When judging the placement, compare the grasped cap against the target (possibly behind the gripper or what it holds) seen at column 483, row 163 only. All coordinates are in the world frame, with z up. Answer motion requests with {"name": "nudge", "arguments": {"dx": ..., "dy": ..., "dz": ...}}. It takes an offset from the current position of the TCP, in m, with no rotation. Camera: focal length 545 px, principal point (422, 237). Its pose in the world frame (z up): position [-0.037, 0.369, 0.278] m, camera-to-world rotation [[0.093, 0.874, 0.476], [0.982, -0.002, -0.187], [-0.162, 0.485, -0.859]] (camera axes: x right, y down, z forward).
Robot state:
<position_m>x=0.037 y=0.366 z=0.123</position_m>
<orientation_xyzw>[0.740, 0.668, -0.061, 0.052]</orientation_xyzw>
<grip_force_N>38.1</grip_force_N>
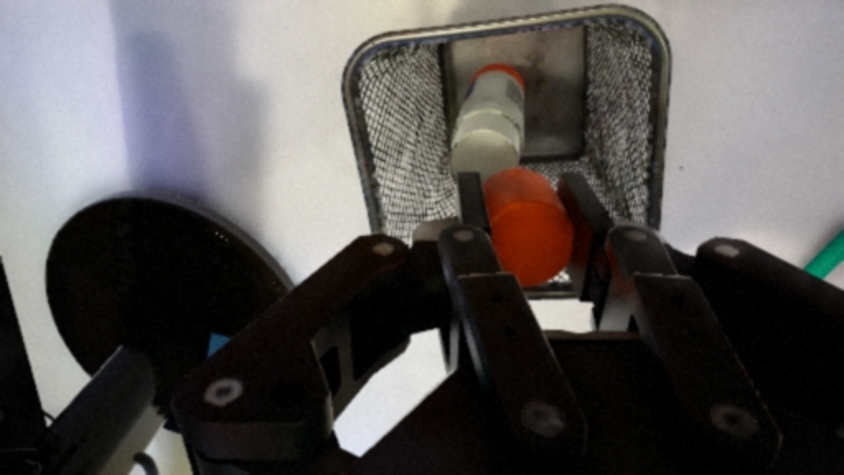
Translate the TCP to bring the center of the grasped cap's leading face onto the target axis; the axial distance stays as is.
{"name": "nudge", "arguments": {"dx": -0.008, "dy": -0.010, "dz": 0.000}}
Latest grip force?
38.1 N
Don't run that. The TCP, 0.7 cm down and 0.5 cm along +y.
{"name": "nudge", "arguments": {"dx": 0.000, "dy": 0.005, "dz": -0.007}}
